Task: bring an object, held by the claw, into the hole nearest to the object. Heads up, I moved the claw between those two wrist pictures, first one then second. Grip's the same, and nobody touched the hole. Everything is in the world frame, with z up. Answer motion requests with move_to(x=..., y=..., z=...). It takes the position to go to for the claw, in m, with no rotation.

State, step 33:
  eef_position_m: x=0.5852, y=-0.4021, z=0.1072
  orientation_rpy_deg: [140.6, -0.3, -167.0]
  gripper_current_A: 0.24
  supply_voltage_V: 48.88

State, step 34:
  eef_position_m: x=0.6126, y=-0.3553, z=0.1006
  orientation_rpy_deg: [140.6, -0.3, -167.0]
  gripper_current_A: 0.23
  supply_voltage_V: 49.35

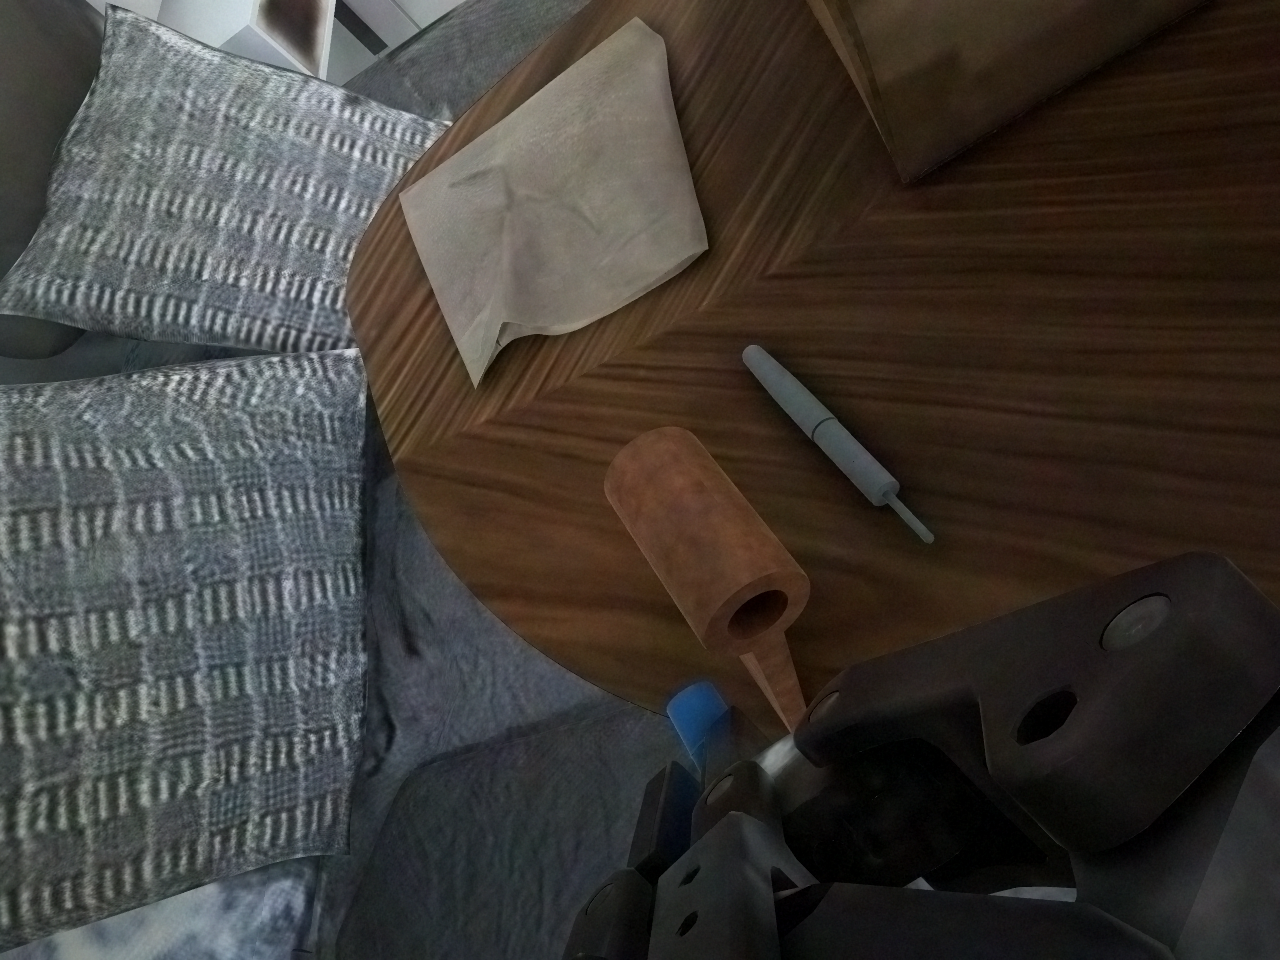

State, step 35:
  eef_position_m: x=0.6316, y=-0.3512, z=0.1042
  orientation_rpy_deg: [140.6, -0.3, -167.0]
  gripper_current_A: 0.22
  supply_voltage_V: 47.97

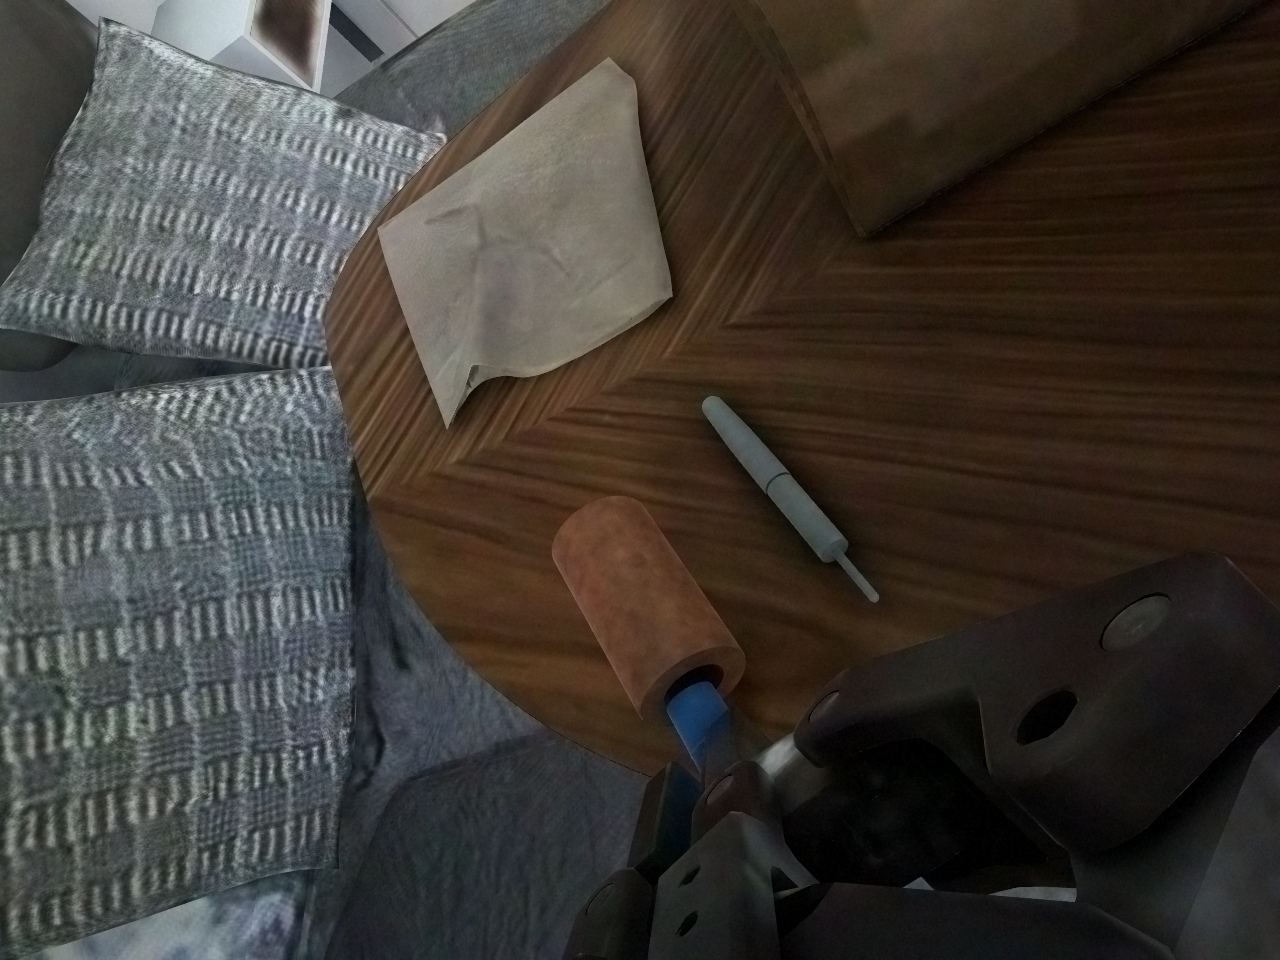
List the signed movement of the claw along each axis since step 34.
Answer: x=0.0190, y=0.0041, z=0.0036
